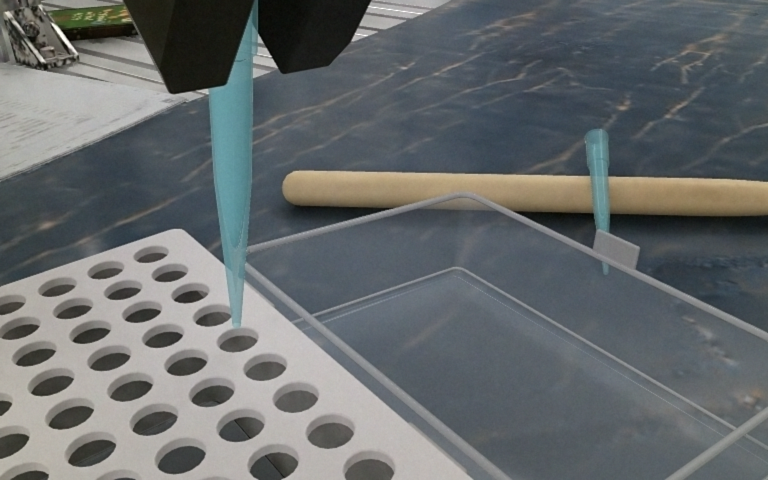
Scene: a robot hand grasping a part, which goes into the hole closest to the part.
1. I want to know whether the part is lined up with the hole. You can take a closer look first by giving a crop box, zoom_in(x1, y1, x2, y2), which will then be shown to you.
zoom_in(130, 200, 350, 420)
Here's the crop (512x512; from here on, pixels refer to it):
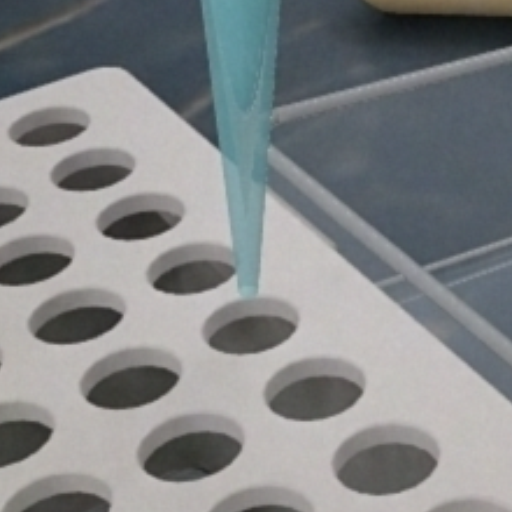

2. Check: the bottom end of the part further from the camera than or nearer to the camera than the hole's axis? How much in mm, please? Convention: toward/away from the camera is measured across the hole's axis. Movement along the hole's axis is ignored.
Further, 0.2 mm

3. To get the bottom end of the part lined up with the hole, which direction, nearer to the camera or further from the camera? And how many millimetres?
Nearer, 0.2 mm

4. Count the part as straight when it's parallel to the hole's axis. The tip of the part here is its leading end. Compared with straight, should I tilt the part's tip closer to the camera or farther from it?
Closer to the camera.

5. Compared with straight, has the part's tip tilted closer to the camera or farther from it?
Farther from the camera.

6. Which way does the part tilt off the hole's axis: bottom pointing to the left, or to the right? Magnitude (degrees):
Left, 6 degrees

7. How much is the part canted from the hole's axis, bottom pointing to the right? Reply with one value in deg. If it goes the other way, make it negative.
-6

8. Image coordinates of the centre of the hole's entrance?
(250,324)

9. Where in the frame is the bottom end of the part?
(248,291)

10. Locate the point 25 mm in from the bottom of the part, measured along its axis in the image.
(241,26)

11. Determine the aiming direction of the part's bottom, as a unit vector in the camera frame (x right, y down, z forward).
[-0.08, 0.84, 0.53]

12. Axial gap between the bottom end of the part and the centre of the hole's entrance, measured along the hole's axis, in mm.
3.1 mm

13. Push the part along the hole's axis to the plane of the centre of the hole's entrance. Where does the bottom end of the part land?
(253,321)
